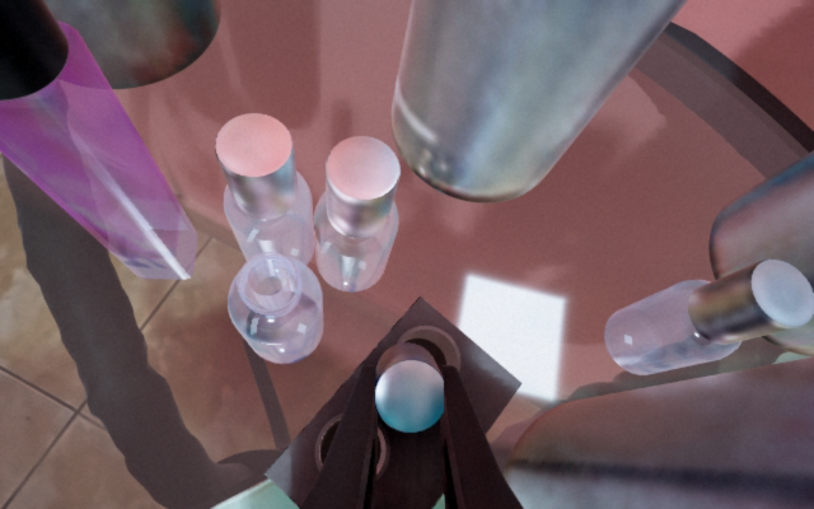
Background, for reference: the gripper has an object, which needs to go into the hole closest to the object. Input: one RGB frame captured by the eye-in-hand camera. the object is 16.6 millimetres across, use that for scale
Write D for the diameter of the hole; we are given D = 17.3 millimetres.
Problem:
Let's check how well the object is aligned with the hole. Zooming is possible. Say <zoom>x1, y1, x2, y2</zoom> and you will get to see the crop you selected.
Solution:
<zoom>270, 260, 490, 480</zoom>
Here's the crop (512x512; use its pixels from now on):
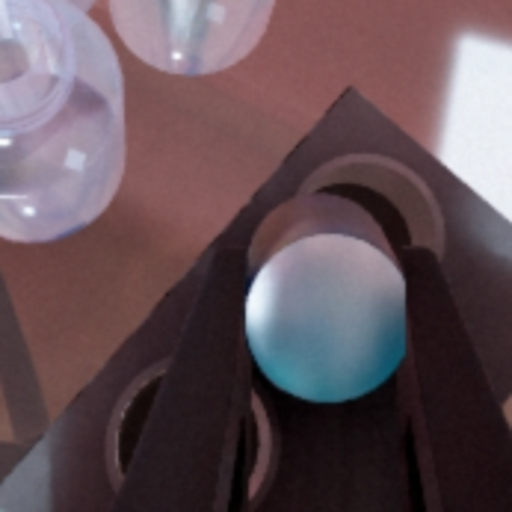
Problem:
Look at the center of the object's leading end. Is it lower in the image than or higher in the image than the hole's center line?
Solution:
Lower
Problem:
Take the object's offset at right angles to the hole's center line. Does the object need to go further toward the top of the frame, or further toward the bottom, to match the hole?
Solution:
Further toward the top
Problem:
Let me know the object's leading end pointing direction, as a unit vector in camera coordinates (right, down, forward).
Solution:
[-0.05, 0.00, 1.00]
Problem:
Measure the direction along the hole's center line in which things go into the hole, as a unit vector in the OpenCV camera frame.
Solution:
[-0.15, 0.35, 0.93]
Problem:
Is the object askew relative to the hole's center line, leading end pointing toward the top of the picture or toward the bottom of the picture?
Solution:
Up
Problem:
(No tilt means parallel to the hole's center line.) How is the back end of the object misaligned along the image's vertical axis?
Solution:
Tilted down
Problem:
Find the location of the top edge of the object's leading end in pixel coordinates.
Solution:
(320, 193)
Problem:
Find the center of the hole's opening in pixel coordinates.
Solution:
(366, 233)
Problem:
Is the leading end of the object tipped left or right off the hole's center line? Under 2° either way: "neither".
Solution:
Right
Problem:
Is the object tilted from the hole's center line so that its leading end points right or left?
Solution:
Right
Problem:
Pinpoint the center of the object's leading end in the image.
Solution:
(318, 265)
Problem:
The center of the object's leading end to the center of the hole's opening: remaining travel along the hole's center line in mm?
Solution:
Hard to tell when looking along the axis: probably 0 to 9 mm. A side view would settle it.
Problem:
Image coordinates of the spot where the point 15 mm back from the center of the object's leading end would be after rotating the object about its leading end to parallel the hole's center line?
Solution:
(340, 246)
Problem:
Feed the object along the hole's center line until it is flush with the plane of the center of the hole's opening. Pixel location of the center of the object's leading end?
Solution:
(313, 269)
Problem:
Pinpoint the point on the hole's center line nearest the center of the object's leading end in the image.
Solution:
(373, 227)
